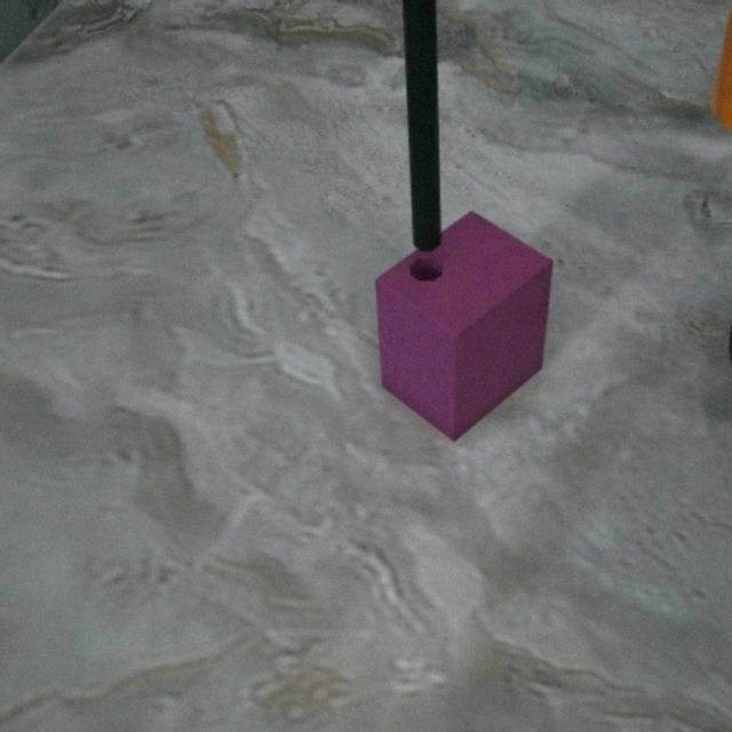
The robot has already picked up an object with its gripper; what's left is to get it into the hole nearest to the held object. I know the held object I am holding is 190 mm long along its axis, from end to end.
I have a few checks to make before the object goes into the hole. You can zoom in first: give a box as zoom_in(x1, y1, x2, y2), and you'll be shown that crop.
zoom_in(320, 130, 500, 310)
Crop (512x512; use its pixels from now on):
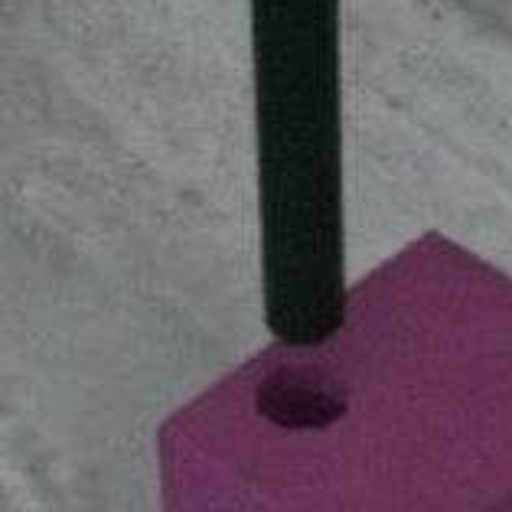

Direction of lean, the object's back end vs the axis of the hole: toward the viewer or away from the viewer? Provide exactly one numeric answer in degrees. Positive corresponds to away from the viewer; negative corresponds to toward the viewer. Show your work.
If it were straight, the object would be seen about 47° from end-on
It's seen about 54° from end-on
Its back end leans 54 - 47 = 7° away from the viewer, so its lower end points toward the viewer
So: 7

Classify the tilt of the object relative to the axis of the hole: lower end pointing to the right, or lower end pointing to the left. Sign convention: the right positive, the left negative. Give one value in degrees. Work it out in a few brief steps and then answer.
Lower end at (305, 328)
30 mm back along its center line: (296, 60)
If it were straight, that would be at (301, 85)
The difference has a component of 5.0 px to the left
At about 10.97 px/mm, that's 5.0 / 10.97 = 0.5 mm
Its back end leans asin(0.5 / 30) = 1° that way, so its lower end points to the right
So: 1

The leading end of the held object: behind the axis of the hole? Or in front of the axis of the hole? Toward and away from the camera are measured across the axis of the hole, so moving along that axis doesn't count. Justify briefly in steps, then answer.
Lower end at (305, 328), hole at (302, 397)
Gap along the axis ≈ 11.1 mm
Pushed straight in, it lands at (306, 409)
Its miss has a component of 12.3 px toward the viewer
Scale that way ≈ 6.97 px/mm
Offset = 12.3 / 6.97 = 1.8 mm
So: In front
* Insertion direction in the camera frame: [0.05, 0.65, 0.76]
